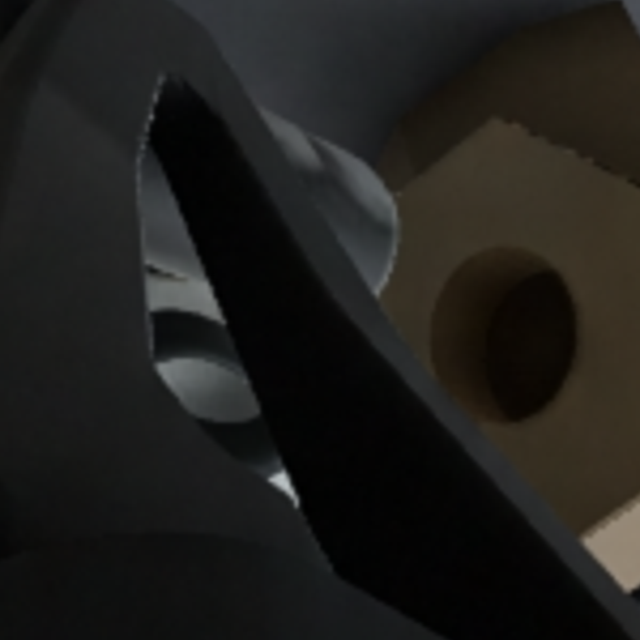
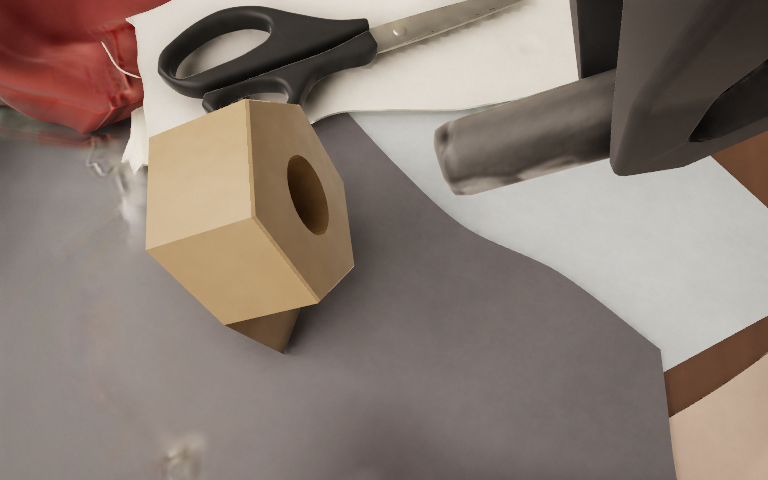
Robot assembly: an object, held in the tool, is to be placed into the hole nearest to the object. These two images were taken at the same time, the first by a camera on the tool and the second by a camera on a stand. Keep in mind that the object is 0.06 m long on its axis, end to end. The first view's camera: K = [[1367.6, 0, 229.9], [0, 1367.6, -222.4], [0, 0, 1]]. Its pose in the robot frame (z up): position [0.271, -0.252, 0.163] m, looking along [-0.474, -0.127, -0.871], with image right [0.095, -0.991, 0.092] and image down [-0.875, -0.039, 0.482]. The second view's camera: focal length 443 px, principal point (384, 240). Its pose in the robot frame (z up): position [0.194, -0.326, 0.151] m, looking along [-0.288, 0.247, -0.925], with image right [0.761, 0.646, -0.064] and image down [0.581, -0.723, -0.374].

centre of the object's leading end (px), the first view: (346, 248)
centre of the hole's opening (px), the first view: (500, 332)
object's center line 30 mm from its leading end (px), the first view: (142, 159)
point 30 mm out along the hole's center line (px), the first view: (354, 277)
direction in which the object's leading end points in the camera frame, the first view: [0.64, 0.47, 0.61]
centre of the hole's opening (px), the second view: (309, 195)
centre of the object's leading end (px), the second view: (438, 163)
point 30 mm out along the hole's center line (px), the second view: (434, 156)
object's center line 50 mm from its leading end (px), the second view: (693, 88)
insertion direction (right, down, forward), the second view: [-0.93, 0.25, 0.29]
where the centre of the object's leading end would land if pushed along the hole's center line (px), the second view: (315, 201)
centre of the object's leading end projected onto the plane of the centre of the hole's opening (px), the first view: (492, 307)
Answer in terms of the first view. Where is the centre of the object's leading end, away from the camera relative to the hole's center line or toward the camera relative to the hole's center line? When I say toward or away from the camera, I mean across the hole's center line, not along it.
away
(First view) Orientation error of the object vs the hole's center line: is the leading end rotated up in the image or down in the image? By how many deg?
down, 1 degree
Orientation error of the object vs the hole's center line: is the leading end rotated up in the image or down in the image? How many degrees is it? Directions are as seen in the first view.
down, 1 degree
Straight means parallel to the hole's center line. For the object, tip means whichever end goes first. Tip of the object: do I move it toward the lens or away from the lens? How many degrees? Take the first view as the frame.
Away from the lens, 3°
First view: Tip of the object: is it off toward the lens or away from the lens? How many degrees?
Toward the lens, 3°
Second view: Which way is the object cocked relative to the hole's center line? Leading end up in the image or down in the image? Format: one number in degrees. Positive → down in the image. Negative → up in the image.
-1
